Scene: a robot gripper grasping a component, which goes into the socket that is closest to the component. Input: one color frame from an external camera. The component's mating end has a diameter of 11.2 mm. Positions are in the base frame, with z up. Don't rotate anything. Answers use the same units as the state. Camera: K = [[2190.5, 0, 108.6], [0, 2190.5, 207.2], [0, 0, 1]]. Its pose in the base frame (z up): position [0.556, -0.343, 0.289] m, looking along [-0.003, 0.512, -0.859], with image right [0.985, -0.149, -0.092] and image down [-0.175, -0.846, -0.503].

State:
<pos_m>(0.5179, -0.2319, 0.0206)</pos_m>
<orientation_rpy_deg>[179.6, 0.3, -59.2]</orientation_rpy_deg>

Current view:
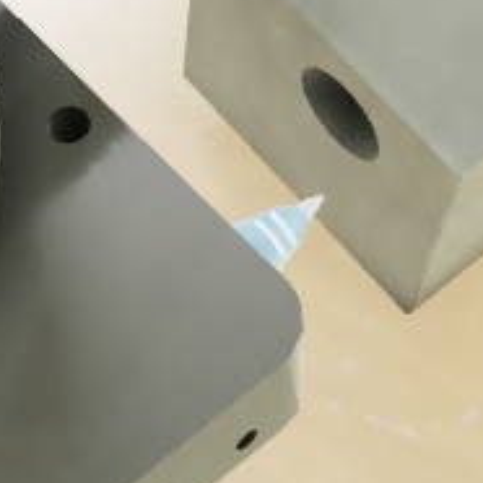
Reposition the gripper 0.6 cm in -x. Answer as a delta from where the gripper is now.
(-0.0060, 0.0000, 0.0000)

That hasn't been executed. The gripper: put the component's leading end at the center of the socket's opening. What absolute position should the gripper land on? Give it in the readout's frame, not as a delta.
(0.5223, -0.2227, 0.0262)

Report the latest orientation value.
[179.6, 0.3, -59.2]
